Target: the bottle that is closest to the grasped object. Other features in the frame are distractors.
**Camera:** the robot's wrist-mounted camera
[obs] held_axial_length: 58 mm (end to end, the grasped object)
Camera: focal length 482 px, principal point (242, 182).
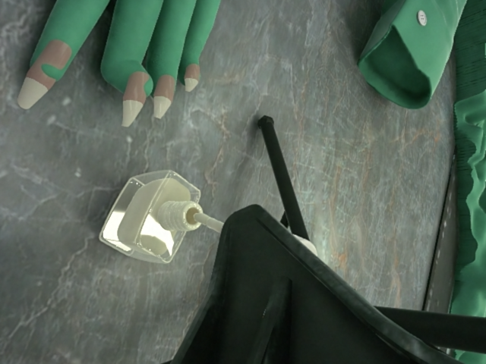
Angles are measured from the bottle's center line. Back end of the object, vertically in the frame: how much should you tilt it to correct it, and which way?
15°, up

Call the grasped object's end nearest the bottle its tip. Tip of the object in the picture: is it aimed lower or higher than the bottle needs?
higher

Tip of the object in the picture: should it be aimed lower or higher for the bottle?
lower

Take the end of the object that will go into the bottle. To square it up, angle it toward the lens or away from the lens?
Toward the lens
